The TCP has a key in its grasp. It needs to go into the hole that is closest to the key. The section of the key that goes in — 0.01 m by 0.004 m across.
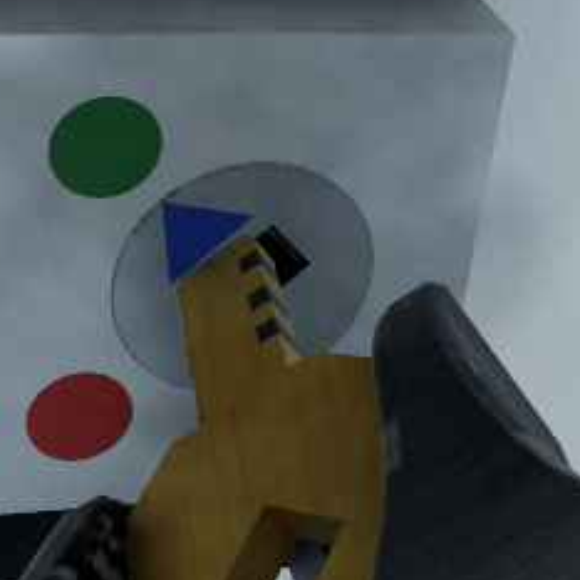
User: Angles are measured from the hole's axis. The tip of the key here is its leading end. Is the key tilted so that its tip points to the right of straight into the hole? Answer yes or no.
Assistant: yes
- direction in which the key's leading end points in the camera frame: [-0.15, -0.42, 0.90]
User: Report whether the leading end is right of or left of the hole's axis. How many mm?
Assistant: left, 1.5 mm
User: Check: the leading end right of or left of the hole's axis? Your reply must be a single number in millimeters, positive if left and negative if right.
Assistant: 1.5
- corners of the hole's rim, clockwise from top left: (186, 301), (270, 231), (302, 263), (220, 332)
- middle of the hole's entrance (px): (245, 282)
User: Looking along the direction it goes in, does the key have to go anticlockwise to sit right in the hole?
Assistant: Yes
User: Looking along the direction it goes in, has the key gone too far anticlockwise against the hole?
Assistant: No
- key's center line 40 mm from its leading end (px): (286, 543)
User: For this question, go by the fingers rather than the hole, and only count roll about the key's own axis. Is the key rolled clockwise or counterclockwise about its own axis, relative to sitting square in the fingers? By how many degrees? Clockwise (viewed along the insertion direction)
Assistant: clockwise, 1°
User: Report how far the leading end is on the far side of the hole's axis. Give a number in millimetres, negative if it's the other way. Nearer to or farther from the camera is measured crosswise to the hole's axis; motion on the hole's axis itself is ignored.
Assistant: -8.8
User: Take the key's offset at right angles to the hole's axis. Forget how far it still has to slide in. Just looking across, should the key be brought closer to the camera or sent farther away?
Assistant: farther away
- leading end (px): (219, 259)
